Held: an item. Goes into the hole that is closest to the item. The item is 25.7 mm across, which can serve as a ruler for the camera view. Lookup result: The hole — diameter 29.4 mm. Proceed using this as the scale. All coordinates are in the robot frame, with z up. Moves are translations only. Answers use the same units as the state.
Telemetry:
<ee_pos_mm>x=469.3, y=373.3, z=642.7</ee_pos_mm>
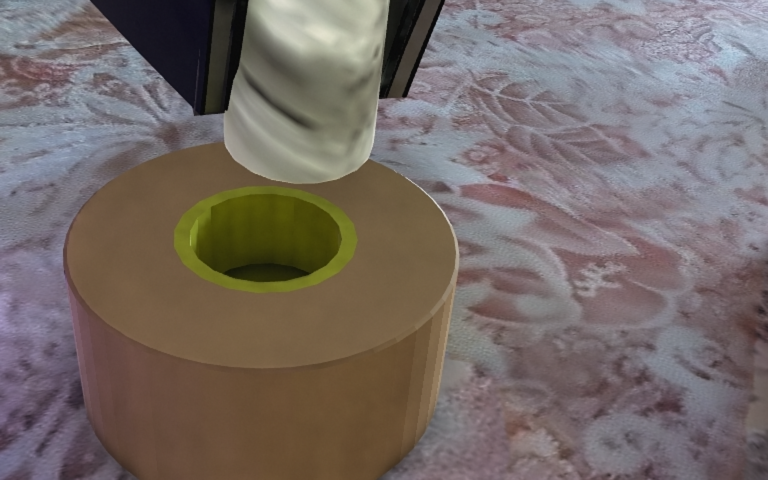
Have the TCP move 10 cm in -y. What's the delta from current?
x=0.0, y=-100.0, z=0.0

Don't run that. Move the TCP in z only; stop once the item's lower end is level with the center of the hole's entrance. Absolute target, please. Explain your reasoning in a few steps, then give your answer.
Now at x=469.3, y=373.3, z=642.7
Move by x=0.0, y=0.0, z=-25.1
x: 469.3 + 0.0 = 469.3
y: 373.3 + 0.0 = 373.3
z: 642.7 - 25.1 = 617.6
Final answer: x=469.3, y=373.3, z=617.6
